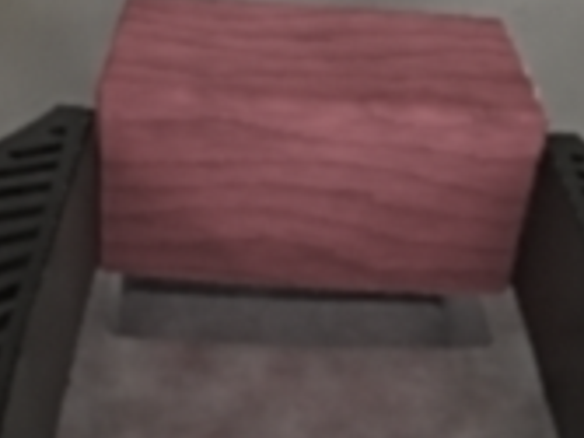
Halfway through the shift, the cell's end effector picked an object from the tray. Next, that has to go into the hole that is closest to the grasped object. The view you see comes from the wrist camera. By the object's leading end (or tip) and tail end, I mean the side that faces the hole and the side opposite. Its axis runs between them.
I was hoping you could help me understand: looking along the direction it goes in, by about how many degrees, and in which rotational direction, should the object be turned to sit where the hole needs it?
2° counterclockwise
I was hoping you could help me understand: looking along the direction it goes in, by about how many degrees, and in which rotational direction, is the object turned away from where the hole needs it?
2° clockwise
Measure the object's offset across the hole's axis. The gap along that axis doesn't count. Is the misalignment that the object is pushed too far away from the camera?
No
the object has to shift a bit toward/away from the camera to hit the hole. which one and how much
away, 4 mm
